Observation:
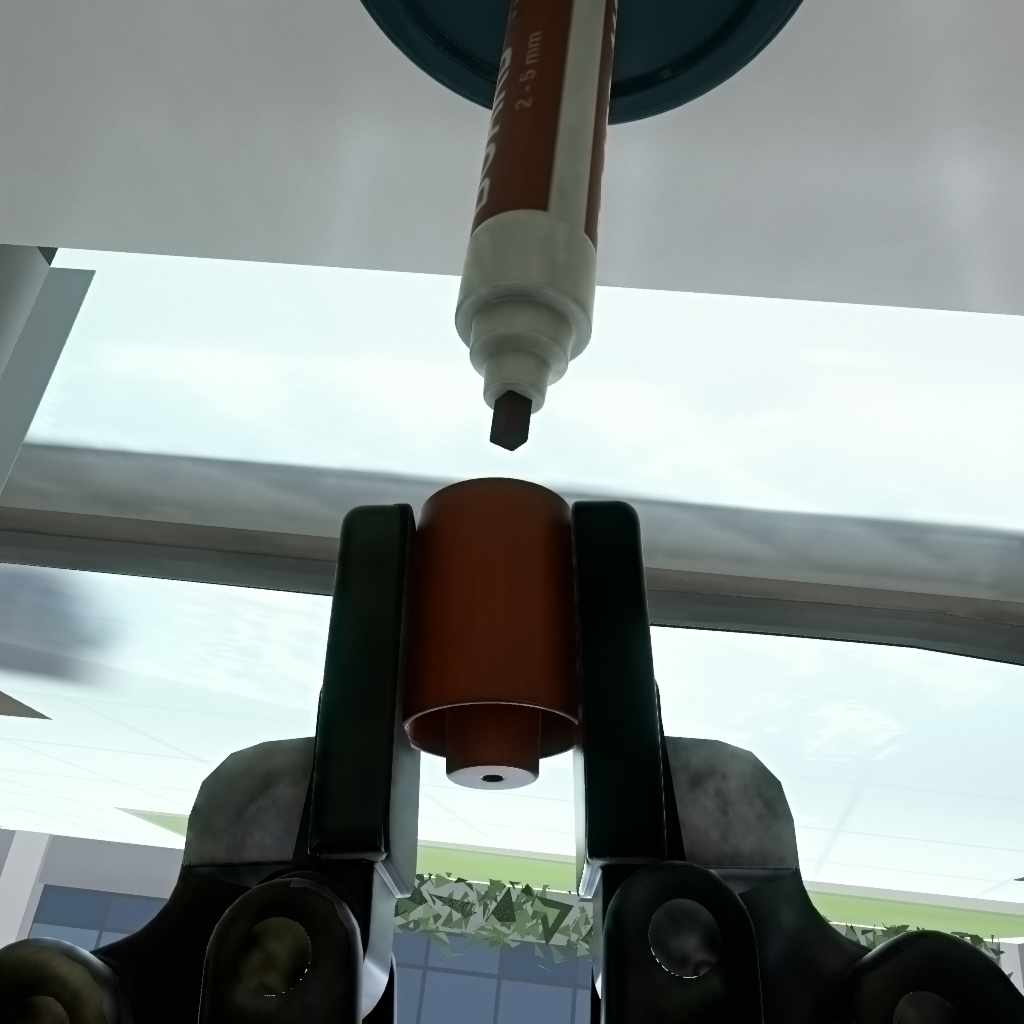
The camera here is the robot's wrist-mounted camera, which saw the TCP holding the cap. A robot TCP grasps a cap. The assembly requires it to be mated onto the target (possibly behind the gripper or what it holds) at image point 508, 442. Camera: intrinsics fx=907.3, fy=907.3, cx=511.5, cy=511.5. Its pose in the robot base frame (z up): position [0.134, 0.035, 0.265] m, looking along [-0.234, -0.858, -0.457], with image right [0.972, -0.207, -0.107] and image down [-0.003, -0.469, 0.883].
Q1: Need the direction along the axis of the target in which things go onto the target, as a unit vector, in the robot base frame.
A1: [0.00, 0.00, -1.00]

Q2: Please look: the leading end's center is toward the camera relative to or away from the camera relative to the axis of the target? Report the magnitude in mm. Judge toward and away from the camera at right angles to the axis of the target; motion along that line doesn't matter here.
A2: 1.5 mm away

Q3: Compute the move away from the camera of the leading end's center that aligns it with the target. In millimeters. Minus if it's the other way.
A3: -1.5

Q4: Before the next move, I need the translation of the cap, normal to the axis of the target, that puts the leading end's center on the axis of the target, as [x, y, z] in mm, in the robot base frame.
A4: [0.6, 1.4, 0.0]

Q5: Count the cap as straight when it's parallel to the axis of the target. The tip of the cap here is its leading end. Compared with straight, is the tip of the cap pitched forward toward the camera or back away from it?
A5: The tip is pitched back away from the camera.

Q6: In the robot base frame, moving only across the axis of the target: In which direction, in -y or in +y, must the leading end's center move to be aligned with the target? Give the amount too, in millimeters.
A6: 1.4 mm +y

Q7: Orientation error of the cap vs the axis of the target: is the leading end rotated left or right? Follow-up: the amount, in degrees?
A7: 5.5° left
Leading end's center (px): [496, 519]
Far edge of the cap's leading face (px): [492, 557]
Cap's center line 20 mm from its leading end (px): [494, 681]
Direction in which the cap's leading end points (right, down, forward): [0.00, -0.84, 0.54]
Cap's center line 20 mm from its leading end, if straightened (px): [474, 685]
